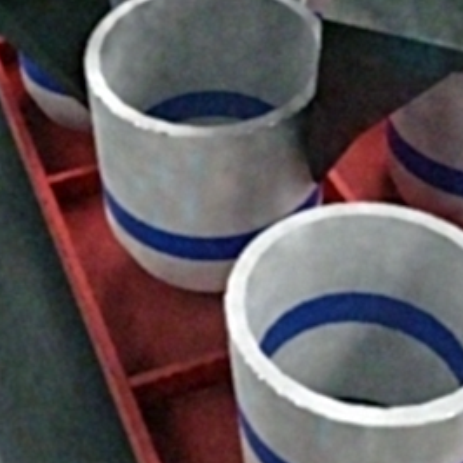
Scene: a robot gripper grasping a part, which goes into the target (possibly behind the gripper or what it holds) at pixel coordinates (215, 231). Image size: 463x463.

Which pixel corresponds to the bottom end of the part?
(213, 219)
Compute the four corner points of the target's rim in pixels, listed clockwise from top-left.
(47, 182), (285, 116), (410, 288), (126, 379)
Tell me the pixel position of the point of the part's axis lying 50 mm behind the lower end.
(208, 78)
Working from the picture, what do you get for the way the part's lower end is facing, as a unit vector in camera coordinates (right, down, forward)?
[0.07, 0.69, 0.72]
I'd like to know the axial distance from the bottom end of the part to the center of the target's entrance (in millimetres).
5.4 mm
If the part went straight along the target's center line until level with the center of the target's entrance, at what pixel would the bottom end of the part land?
(214, 234)
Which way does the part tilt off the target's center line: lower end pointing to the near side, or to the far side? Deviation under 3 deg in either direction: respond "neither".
far side
